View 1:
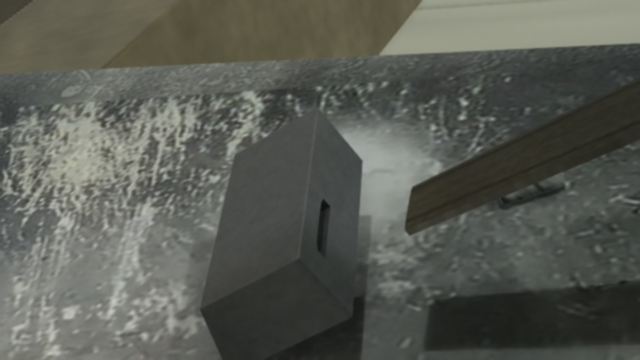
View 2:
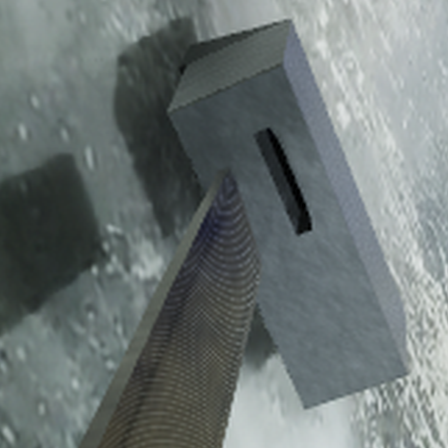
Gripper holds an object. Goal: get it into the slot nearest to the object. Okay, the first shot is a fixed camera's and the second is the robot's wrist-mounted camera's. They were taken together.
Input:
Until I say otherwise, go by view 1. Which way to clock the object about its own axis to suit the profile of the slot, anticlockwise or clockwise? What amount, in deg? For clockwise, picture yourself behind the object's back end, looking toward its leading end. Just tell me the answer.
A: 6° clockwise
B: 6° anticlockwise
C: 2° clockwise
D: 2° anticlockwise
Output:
B

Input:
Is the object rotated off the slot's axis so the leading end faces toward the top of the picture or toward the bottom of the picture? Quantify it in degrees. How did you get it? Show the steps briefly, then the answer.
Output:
Leading end at (410, 209)
50 mm back along its center line: (613, 116)
If it were straight, that would be at (611, 108)
The difference has a component of 8.6 px toward the bottom of the picture
At about 4.82 px/mm, that's 8.6 / 4.82 = 1.8 mm
Its back end leans asin(1.8 / 50) = 2° that way, so its leading end points toward the top of the picture
So: Up, 2°

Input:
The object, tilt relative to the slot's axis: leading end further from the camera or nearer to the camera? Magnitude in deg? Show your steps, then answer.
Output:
If it were straight, the object would be seen about 70° from end-on
It's seen about 68° from end-on
Its back end leans 70 - 68 = 2° nearer to the camera, so its leading end points further from the camera
So: Further, 2°
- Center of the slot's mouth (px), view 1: (323, 226)
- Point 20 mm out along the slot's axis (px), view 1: (393, 190)
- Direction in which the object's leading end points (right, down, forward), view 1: [-0.81, 0.40, 0.44]
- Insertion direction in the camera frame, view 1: [-0.81, 0.44, 0.40]
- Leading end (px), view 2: (242, 221)
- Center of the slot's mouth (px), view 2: (285, 182)
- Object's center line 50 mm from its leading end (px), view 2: (196, 361)
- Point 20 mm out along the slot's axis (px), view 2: (278, 228)
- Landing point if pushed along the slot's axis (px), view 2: (252, 172)
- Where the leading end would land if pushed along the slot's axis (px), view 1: (333, 249)

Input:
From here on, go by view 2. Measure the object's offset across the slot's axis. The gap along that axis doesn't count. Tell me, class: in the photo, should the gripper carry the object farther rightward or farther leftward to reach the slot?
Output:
It should carry it farther rightward.

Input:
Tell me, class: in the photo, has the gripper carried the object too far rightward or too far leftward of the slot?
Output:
It has carried it too far leftward.
